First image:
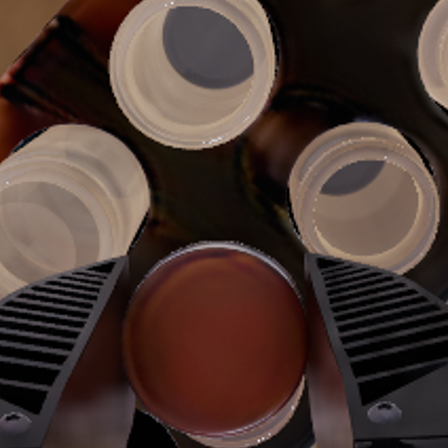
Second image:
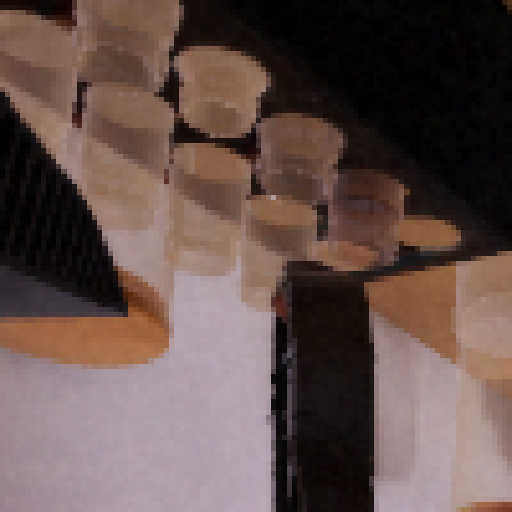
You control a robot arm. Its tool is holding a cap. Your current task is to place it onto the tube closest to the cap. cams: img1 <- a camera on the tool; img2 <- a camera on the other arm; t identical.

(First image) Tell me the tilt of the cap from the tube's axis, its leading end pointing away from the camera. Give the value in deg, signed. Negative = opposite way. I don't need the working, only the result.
11
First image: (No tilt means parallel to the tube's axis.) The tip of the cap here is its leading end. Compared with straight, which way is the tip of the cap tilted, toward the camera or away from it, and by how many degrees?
Away from the camera, 11°
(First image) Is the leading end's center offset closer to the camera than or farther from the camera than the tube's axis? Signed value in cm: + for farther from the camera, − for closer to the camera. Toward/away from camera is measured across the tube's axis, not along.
-1.39
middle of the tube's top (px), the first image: (230, 384)
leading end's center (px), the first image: (217, 332)
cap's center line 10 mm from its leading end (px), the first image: (216, 339)
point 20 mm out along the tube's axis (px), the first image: (227, 426)
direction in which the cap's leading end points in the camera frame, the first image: [-0.06, 0.06, 1.00]
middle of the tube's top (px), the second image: (361, 254)
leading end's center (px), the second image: (320, 282)
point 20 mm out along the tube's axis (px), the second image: (356, 303)
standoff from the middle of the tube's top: 1.36 cm
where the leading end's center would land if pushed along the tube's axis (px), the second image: (323, 249)
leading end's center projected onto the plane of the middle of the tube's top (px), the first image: (220, 309)
